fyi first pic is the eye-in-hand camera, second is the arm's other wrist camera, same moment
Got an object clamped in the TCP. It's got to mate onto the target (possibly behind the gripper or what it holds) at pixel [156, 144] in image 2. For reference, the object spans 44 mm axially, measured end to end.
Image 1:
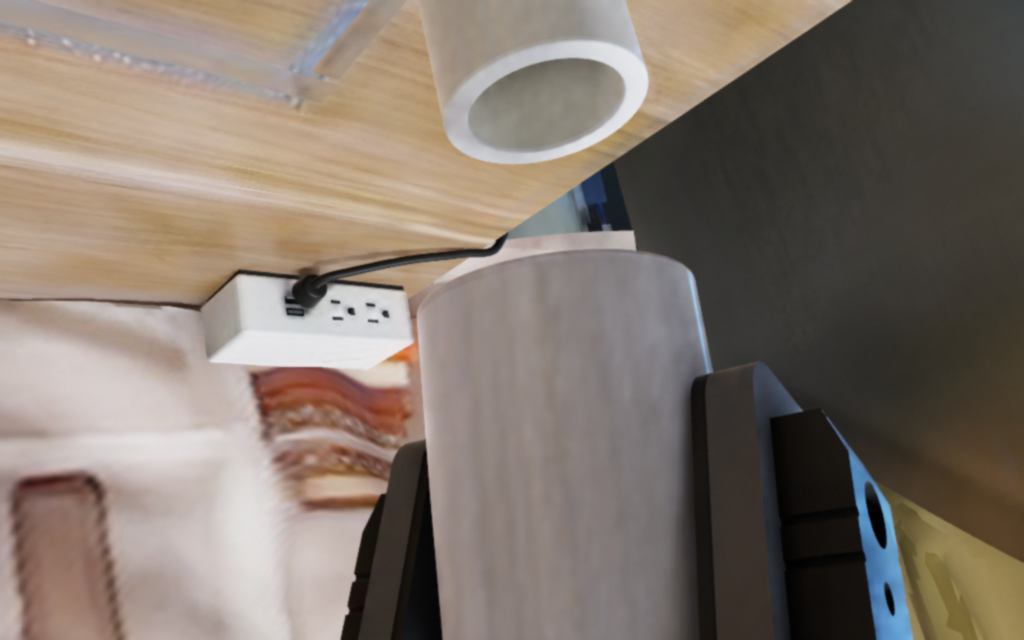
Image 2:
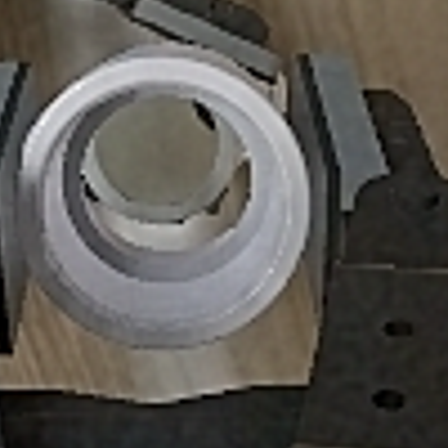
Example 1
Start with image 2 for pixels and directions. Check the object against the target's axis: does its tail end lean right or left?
right
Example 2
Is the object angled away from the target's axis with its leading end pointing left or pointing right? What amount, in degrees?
left, 5.1°
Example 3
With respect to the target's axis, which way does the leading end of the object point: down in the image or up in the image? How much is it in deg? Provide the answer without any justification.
up, 2.3°
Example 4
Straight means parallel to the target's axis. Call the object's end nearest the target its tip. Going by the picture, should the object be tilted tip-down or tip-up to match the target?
tip-down
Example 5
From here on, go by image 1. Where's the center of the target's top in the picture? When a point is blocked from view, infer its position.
(546, 111)
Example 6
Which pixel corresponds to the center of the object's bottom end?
(555, 301)
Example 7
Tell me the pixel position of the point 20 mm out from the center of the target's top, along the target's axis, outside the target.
(583, 251)
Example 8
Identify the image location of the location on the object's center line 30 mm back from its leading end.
(588, 554)
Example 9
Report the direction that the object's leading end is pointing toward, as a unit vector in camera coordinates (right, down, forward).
[-0.11, -0.95, 0.30]
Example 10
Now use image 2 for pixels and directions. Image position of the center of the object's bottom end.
(170, 158)
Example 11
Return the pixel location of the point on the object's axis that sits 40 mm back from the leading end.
(162, 201)
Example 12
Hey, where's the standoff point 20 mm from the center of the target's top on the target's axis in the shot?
(140, 154)
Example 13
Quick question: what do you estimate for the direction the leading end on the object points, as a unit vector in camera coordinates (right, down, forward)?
[0.04, -0.10, 0.99]
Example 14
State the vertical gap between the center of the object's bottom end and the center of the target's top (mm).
25 mm
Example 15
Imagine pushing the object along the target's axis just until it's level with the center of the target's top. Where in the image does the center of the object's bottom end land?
(187, 146)
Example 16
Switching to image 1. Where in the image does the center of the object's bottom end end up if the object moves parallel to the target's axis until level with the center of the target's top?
(513, 128)
